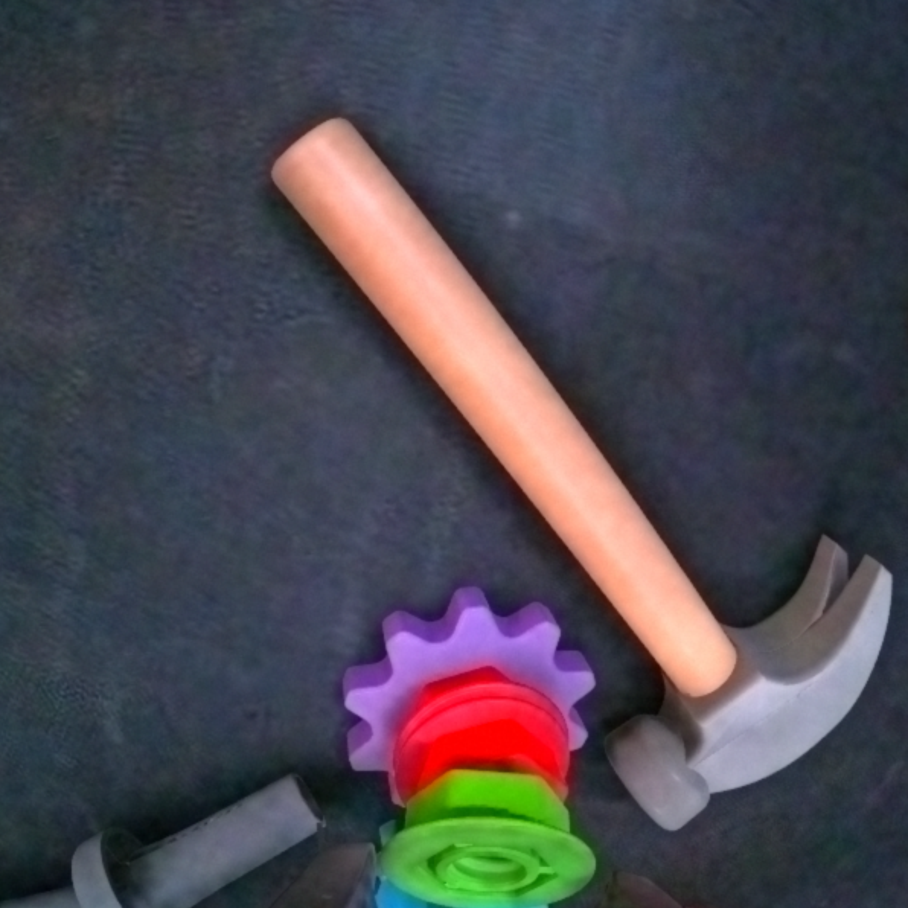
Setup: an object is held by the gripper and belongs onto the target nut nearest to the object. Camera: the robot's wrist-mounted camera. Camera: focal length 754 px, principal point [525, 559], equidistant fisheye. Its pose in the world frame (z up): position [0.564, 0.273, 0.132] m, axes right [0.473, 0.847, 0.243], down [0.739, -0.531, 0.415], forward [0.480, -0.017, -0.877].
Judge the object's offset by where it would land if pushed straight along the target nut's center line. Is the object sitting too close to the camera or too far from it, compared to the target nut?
Too close
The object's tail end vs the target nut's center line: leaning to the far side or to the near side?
far side
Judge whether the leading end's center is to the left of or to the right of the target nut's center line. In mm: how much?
1.0 mm left
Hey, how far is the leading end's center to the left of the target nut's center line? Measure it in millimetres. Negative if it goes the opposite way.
1.0
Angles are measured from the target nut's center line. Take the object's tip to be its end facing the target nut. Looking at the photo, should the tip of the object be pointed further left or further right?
It should be pointed further left.
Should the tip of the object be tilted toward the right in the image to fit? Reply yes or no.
no
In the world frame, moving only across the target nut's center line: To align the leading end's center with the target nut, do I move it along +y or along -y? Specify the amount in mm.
1.4 mm -y
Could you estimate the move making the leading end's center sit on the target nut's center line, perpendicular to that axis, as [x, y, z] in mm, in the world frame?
[7.3, -1.4, 0.0]
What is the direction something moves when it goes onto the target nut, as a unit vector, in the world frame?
[0.00, 0.00, -1.00]
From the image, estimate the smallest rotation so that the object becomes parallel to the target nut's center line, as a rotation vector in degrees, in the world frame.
[-20, -8, 0]
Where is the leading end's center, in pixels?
[488, 807]
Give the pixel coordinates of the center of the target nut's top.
[496, 812]
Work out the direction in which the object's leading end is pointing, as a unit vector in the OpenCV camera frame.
[-0.01, -0.67, 0.74]
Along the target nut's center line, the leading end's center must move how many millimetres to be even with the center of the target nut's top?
5.6 mm
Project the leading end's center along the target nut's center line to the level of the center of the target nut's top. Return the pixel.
[482, 785]
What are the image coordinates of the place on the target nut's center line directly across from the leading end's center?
[503, 833]
